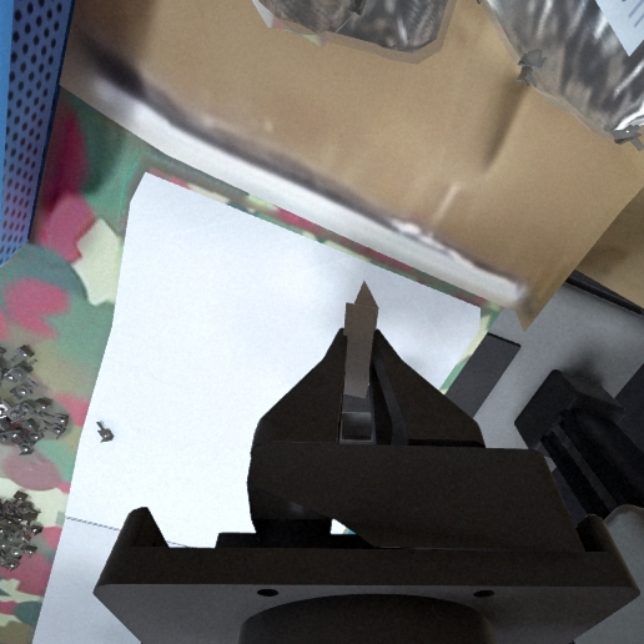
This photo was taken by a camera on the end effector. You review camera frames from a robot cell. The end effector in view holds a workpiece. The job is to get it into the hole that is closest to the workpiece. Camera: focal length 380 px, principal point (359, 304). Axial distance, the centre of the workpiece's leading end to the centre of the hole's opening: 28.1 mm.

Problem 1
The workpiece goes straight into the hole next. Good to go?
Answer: Not yet. Twist the workpiece 13° anticlockwise, as seen from its tail end. Move the workpiece 4 mm to the right. Then push it straight in.
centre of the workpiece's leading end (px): (354, 387)
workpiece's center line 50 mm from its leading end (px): (363, 302)
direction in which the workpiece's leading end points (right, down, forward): [-0.07, 0.79, 0.60]
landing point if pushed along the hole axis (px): (351, 422)
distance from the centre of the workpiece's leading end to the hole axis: 5 mm
